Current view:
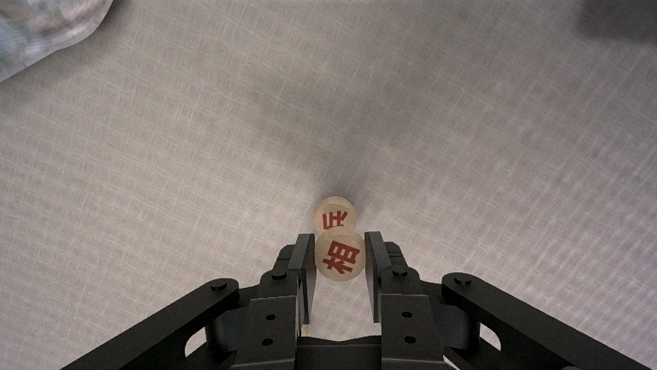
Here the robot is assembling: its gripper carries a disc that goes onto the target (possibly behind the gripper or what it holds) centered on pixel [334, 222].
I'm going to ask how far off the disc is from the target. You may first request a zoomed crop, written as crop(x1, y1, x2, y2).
crop(300, 170, 420, 290)
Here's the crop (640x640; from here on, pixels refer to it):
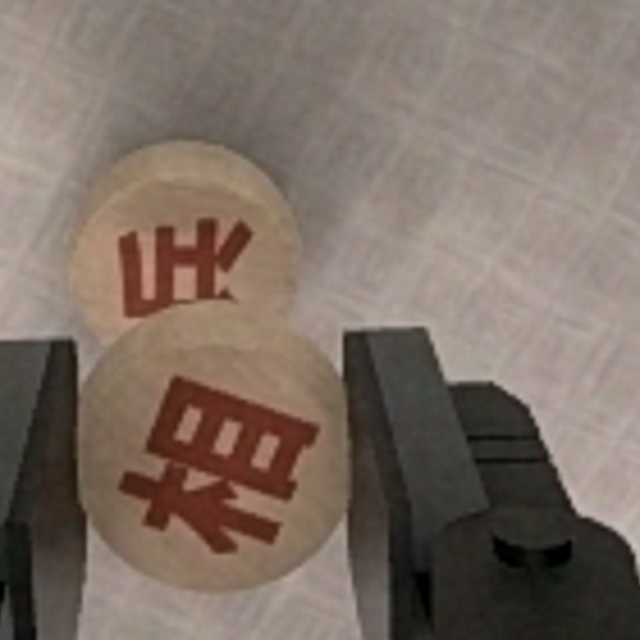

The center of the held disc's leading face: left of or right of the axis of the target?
right

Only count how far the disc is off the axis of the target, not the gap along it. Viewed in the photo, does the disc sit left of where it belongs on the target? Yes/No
No
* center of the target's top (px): (184, 279)
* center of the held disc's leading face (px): (214, 420)
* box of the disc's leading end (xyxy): [81, 295, 347, 542]
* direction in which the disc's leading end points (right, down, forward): [0.03, -0.22, 0.98]
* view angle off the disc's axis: 23°
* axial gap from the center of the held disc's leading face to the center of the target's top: 28.7 mm
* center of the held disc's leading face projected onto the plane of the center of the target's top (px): (208, 279)
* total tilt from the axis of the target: 7°
